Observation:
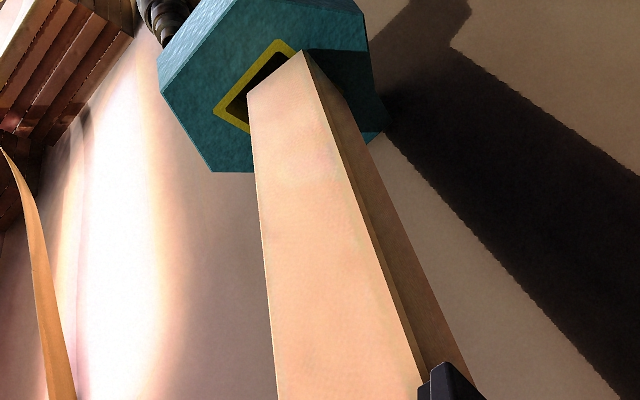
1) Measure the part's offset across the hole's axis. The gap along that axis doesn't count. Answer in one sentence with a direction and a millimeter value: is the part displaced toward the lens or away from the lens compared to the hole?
It is displaced 1.3 mm toward the lens.
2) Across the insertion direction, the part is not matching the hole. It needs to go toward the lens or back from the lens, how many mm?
Back from the lens, 1.3 mm.
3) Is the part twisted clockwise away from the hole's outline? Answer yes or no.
Yes
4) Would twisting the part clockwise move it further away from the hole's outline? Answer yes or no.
Yes
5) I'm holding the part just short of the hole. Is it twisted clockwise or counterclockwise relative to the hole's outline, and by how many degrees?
Clockwise, 9 degrees.
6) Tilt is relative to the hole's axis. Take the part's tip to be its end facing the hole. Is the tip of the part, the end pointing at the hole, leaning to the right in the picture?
Yes
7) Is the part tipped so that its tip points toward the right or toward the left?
Its tip points toward the right.
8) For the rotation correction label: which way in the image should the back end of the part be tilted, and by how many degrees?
Right, 4°
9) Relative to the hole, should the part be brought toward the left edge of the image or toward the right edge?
It should be brought toward the left edge.
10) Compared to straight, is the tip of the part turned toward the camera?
No
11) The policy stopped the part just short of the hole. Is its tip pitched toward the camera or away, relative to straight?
Its tip is pitched away from the camera.
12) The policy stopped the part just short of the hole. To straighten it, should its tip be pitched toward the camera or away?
Its tip should be pitched toward the camera.
